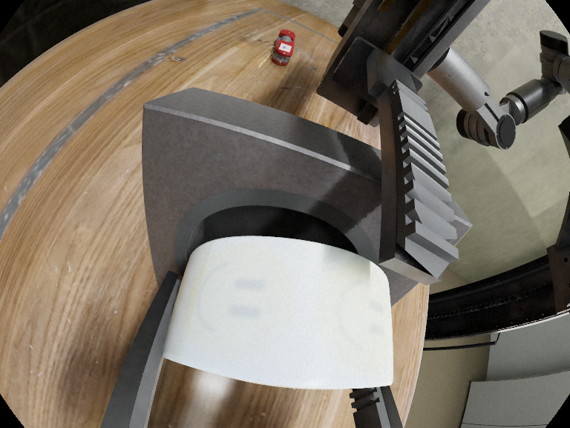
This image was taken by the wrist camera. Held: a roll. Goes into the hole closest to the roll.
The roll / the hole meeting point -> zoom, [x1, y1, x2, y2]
[120, 50, 470, 400]
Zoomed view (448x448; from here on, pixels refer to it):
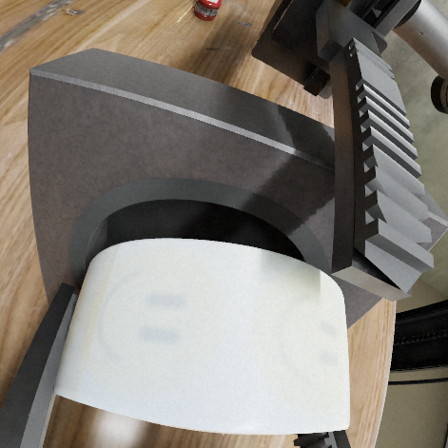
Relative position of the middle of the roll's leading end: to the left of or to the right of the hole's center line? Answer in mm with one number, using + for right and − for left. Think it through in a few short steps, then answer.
Leading end at [210, 308], hole at [191, 295]
Gap along the axis ≈ 7.2 mm
Pushed straight in, it lands at [213, 286]
Its miss has a component of 20.5 px right
Scale that way ≈ 3.56 px/mm
Offset = 20.5 / 3.56 = 5.8 mm
=> 5.8
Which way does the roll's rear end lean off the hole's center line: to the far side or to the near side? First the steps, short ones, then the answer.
If it were straight, the roll would be seen about 56° from end-on
It's seen about 70° from end-on
Its rear end leans 70 - 56 = 14° to the far side, so its leading end points to the near side
=> Far side
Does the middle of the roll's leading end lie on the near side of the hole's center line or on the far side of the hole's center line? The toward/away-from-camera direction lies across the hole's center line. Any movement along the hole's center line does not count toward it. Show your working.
Leading end at [210, 308], hole at [191, 295]
Gap along the axis ≈ 7.2 mm
Pushed straight in, it lands at [213, 286]
Its miss has a component of 12.0 px to the near side
Scale that way ≈ 2.13 px/mm
Offset = 12.0 / 2.13 = 5.6 mm
=> Near side
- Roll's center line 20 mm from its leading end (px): [199, 384]
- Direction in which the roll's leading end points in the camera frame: [0.13, -0.77, 0.62]
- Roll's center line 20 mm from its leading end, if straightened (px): [200, 379]
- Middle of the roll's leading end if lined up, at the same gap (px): [187, 315]
